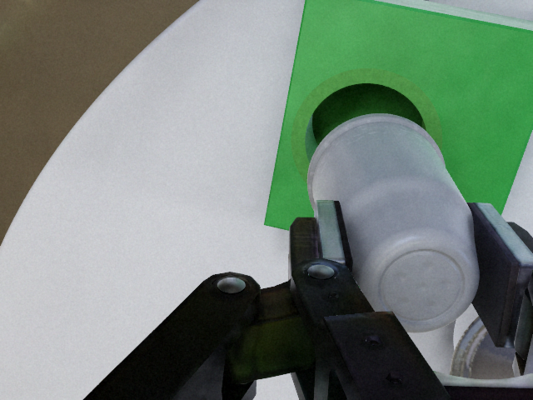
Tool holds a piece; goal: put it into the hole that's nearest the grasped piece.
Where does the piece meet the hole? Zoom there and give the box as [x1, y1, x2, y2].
[203, 30, 533, 360]
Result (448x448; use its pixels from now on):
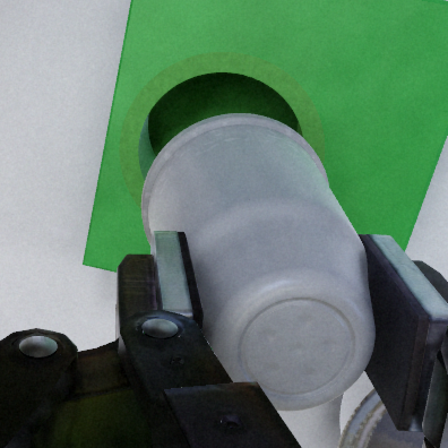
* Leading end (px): (232, 201)
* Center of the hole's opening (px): (219, 153)
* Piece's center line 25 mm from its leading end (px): (249, 241)
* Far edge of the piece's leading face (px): (229, 284)
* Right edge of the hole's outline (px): (304, 155)
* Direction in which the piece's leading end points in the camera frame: [0.01, -0.38, 0.92]
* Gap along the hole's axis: 3.38 cm
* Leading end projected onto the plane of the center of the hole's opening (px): (233, 159)
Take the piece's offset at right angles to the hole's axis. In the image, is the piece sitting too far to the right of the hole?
Yes
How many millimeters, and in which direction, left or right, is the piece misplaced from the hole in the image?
3.9 mm, right
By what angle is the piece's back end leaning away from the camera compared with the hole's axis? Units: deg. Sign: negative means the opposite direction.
0
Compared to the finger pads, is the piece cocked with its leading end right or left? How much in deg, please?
0 degrees
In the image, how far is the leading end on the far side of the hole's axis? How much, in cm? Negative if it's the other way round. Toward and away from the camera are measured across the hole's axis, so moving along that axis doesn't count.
0.17
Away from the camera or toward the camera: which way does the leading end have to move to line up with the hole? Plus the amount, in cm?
Toward, 0.17 cm
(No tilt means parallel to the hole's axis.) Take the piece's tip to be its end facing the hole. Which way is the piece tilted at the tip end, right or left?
Left
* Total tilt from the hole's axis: 9 degrees
